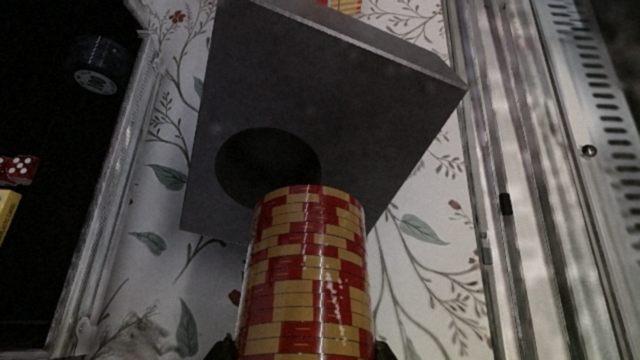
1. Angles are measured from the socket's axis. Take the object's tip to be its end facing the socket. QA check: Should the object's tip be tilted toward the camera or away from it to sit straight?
The tip should be tilted 15.0° away from the camera.
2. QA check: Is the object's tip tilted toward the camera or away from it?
The tip is tilted 15.0° toward the camera.
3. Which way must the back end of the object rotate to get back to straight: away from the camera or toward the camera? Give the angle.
Toward the camera, 15.0°
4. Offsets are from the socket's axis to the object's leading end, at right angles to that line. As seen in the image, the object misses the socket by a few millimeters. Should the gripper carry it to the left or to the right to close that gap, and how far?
To the left, 17.6 mm
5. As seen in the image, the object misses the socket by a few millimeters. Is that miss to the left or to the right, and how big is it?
To the right, 17.6 mm
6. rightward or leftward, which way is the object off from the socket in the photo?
rightward
